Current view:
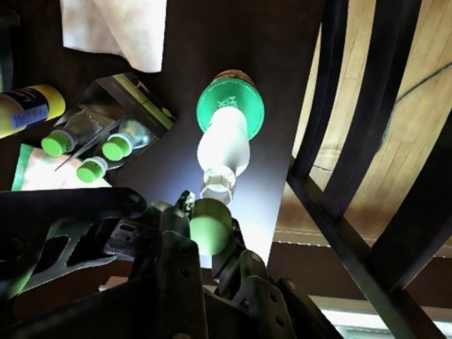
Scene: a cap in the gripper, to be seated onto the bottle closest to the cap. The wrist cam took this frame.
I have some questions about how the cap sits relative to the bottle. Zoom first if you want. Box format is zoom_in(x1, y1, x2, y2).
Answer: zoom_in(140, 160, 240, 260)
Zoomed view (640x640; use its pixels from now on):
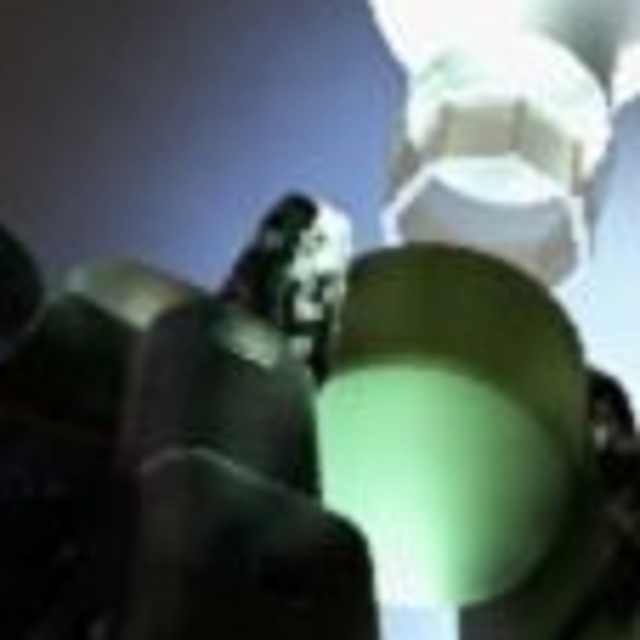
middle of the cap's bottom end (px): [436, 369]
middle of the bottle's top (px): [486, 241]
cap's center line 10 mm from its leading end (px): [421, 441]
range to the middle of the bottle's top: 15.0 cm
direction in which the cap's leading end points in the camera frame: [0.05, -0.42, 0.91]
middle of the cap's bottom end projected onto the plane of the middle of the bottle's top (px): [462, 237]
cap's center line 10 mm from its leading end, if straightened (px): [420, 448]
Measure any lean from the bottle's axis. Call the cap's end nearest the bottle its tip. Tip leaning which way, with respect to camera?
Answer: Away from the camera.
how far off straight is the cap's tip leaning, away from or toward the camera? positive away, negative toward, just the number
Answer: +4.4°
